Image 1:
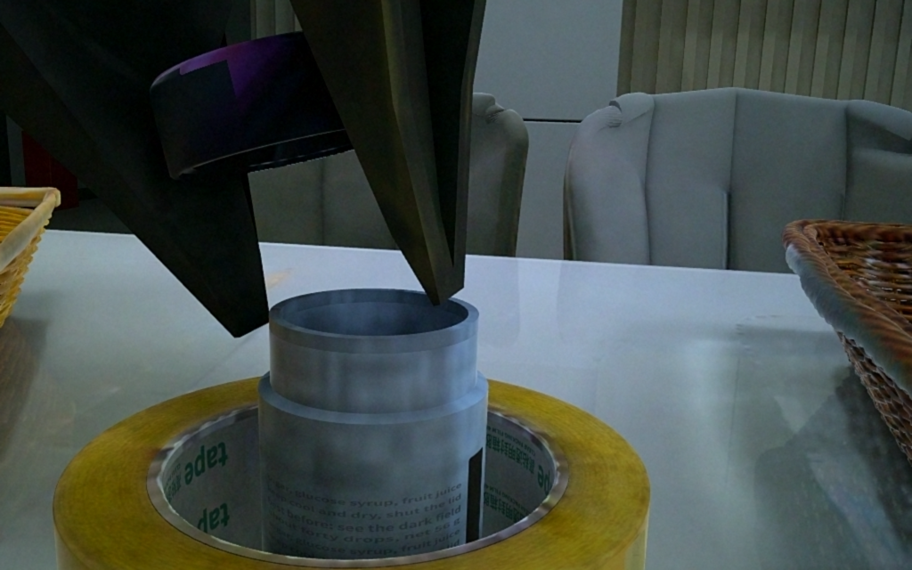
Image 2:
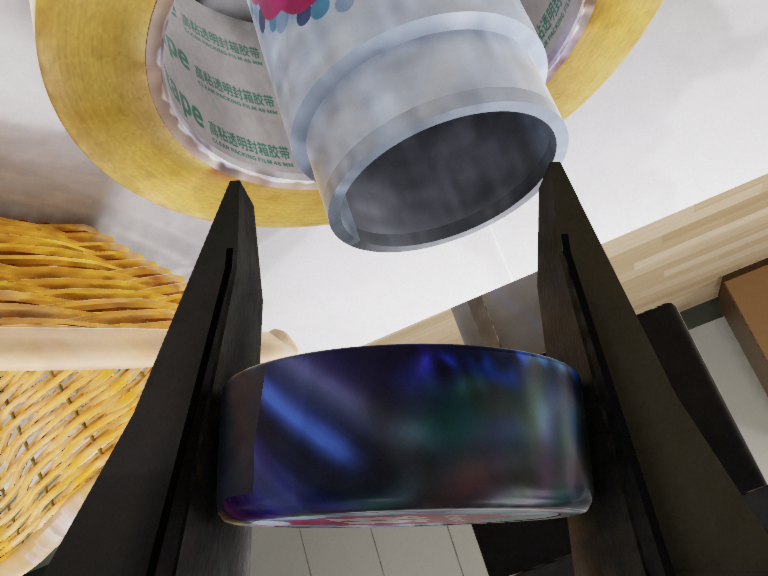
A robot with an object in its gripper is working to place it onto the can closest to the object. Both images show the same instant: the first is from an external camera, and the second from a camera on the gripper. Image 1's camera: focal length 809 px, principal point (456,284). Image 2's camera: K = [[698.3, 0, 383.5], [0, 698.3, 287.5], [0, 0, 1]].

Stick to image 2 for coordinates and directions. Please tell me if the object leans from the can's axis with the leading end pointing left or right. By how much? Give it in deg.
right, 15.9°
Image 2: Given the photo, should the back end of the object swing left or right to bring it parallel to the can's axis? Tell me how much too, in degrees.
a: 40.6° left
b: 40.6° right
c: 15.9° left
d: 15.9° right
d
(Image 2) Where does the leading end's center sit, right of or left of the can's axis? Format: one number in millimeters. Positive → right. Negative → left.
-17
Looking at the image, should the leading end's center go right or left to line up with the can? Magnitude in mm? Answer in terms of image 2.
right, 17 mm
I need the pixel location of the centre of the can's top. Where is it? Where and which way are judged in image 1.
(375,310)
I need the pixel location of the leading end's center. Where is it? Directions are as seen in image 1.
(301,152)
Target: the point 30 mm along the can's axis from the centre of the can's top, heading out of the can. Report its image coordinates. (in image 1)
(376,152)
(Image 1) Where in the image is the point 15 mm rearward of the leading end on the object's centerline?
(281,75)
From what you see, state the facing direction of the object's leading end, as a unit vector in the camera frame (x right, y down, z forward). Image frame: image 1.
[0.23, 0.97, 0.10]
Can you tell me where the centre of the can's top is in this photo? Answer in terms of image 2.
(449,187)
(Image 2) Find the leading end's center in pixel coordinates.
(400,391)
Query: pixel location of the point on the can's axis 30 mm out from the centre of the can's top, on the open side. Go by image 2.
(518,359)
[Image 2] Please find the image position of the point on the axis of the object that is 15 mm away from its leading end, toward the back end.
(404,502)
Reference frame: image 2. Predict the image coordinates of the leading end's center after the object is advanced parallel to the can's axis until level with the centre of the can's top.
(344,218)
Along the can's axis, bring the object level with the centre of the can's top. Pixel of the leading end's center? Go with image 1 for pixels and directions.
(302,298)
